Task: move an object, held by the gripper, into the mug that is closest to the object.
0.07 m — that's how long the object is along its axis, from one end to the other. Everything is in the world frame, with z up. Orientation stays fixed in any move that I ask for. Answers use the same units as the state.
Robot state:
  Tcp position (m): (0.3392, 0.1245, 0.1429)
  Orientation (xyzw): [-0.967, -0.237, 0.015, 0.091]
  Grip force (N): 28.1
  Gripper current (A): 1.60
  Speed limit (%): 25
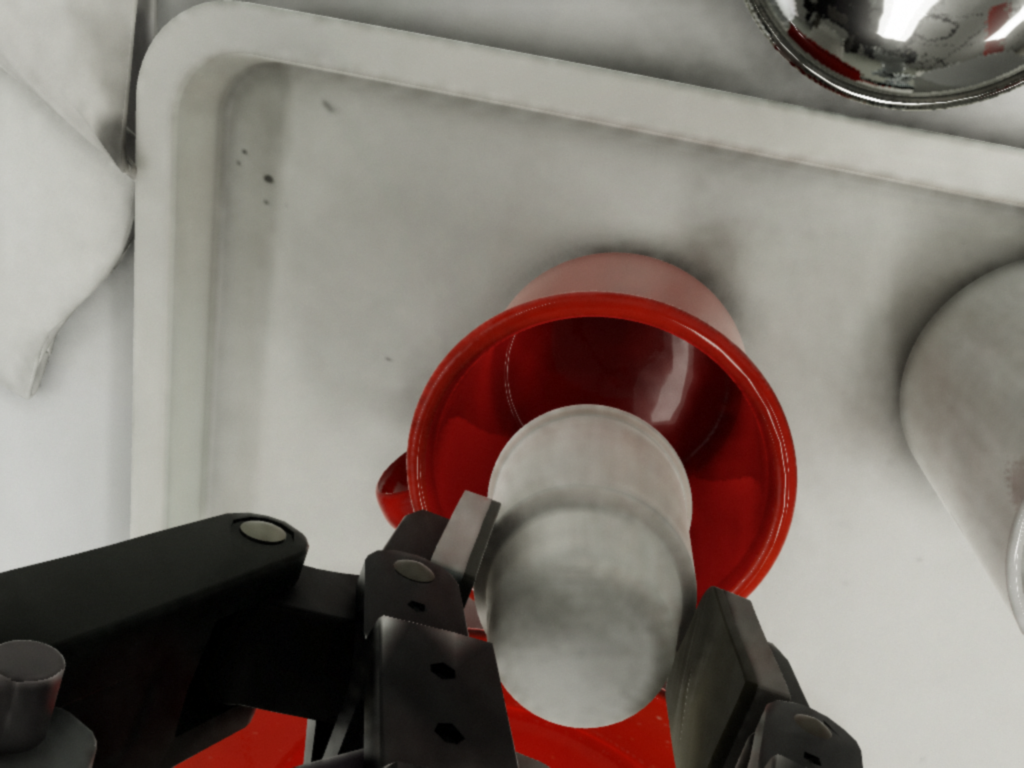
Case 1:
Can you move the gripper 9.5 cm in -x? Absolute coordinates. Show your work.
Now at (0.3392, 0.1245, 0.1429)
Move by (-0.0950, 0.0000, 0.0000)
x: 0.3392 - 0.0950 = 0.2442
y: 0.1245 + 0.0000 = 0.1245
z: 0.1429 + 0.0000 = 0.1429
Answer: (0.2442, 0.1245, 0.1429)
